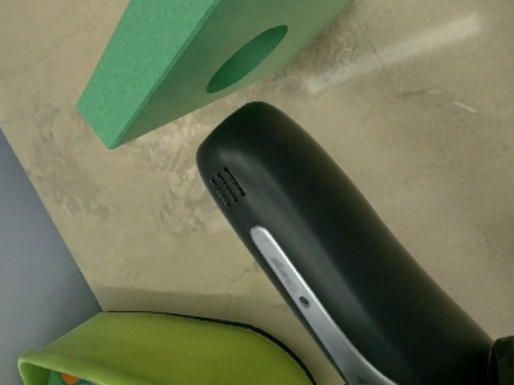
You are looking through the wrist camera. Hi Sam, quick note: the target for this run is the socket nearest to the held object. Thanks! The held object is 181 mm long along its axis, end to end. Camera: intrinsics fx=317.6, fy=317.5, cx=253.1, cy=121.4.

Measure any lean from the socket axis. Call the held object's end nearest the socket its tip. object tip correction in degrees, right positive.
2
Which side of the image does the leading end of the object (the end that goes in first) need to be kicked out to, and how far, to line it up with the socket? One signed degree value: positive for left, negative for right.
-2°
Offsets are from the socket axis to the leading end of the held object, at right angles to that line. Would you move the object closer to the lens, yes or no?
No
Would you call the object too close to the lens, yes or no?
Yes
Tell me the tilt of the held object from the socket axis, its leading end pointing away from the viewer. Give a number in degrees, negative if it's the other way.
-1
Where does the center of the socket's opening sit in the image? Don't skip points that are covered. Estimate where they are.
(247, 60)
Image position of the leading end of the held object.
(223, 121)
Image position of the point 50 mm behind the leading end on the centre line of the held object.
(339, 255)
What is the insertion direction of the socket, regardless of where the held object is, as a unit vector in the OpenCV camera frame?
[-0.63, -0.77, 0.06]
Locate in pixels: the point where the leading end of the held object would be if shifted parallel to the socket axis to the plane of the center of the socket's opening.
(198, 91)
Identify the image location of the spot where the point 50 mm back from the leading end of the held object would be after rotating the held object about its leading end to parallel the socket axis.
(336, 260)
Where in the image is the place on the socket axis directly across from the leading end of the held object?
(270, 87)
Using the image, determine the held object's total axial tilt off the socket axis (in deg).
2°
